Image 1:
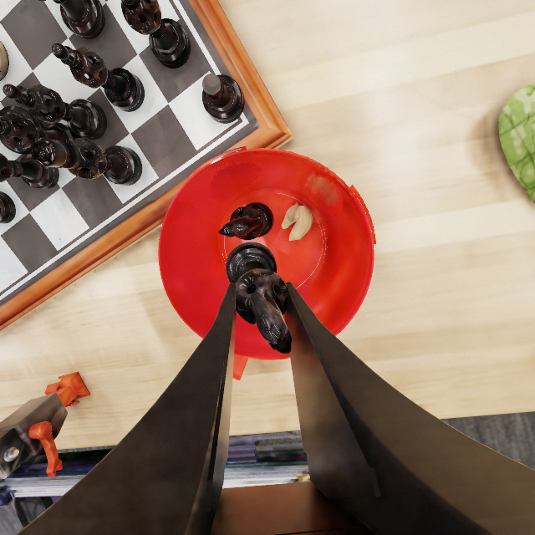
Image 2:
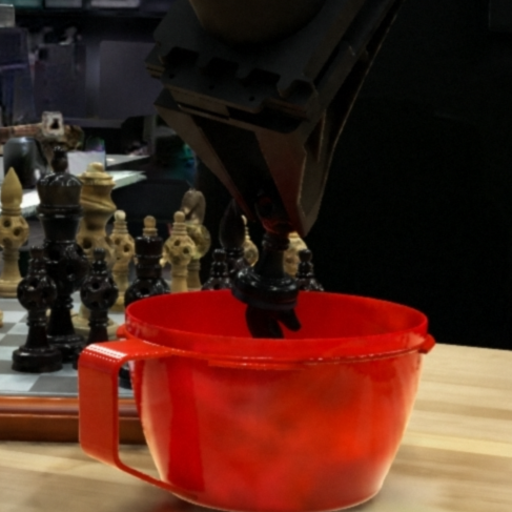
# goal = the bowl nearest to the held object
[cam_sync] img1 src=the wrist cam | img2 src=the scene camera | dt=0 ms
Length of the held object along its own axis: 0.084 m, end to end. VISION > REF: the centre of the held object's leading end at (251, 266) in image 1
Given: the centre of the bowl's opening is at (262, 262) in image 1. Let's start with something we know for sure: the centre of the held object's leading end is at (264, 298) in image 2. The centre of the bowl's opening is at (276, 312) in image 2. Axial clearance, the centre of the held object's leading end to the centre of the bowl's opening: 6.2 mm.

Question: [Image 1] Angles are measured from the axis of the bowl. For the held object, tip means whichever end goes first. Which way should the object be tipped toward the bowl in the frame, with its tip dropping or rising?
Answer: dropping
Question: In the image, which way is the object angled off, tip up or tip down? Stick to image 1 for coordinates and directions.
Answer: Tip up
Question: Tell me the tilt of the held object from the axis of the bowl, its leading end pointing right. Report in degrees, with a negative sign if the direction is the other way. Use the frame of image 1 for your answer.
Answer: -14
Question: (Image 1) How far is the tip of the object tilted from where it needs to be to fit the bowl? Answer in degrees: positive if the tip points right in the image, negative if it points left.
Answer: -14°
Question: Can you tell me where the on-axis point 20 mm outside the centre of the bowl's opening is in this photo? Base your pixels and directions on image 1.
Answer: (258, 270)
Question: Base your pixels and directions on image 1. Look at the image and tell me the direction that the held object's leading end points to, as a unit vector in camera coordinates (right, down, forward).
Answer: [-0.15, -0.30, 0.94]
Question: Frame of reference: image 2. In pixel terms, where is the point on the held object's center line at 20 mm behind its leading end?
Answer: (272, 257)
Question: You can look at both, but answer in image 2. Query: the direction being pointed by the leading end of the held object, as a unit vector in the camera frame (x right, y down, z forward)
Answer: [-0.20, 0.92, 0.33]
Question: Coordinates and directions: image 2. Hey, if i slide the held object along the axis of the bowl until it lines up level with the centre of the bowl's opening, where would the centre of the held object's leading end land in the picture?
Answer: (263, 311)
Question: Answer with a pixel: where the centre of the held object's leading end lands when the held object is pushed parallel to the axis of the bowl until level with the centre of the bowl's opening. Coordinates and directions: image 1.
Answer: (252, 264)
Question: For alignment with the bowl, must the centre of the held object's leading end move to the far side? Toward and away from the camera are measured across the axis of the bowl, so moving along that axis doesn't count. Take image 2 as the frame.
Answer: No
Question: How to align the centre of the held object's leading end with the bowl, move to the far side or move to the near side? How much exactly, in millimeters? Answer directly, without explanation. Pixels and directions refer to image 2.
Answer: 2.5 mm to the near side
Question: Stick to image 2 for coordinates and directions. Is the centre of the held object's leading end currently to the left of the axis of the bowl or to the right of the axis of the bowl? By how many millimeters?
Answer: 6.0 mm left
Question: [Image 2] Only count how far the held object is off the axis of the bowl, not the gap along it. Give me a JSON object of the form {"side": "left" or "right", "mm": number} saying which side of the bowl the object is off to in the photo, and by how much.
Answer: {"side": "left", "mm": 6.0}
